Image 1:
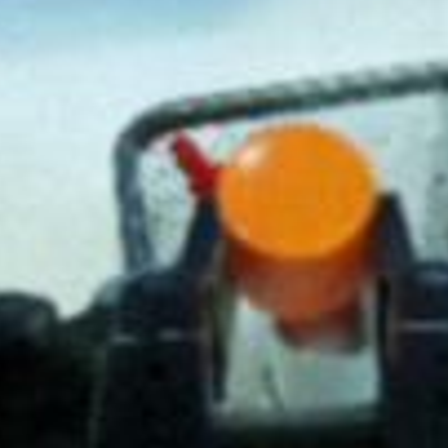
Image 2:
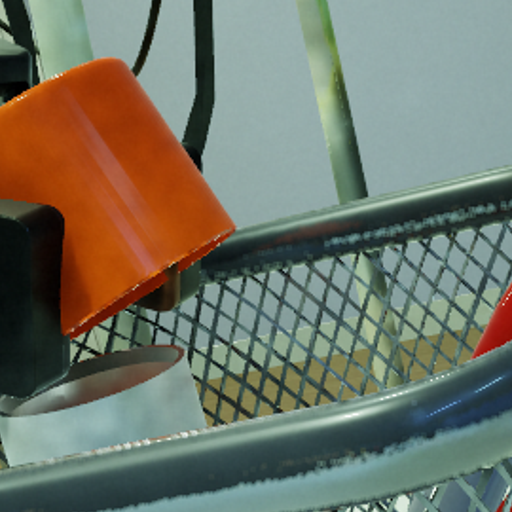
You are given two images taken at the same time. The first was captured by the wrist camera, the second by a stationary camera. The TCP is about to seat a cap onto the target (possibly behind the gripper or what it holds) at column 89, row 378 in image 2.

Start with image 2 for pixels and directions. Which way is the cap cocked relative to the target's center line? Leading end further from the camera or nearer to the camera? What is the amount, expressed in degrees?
13° nearer
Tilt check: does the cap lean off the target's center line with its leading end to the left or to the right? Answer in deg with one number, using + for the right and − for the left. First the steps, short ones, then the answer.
Leading end at [143, 289]
20 mm back along its center line: [51, 151]
If it were straight, that would be at [95, 130]
The difference has a component of 48.0 px to the left
At about 8.56 px/mm, that's 48.0 / 8.56 = 5.6 mm
Its tail end leans asin(5.6 / 20) = 16° that way, so its leading end points to the right
Answer: 16
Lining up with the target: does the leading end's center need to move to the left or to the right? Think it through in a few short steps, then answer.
Leading end at [143, 289], target at [89, 378]
Gap along the axis ≈ 8.4 mm
Pushed straight on, it lands at [162, 355]
Its miss has a component of 77.0 px to the right
Scale that way ≈ 8.45 px/mm
Offset = 77.0 / 8.45 = 9.1 mm
Answer: left
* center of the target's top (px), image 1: [331, 310]
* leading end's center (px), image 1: [299, 253]
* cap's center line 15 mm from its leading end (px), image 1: [297, 215]
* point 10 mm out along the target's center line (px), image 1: [331, 272]
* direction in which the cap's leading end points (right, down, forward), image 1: [0.01, 0.52, 0.85]
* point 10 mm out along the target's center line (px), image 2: [65, 299]
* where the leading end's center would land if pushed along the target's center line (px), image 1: [300, 285]
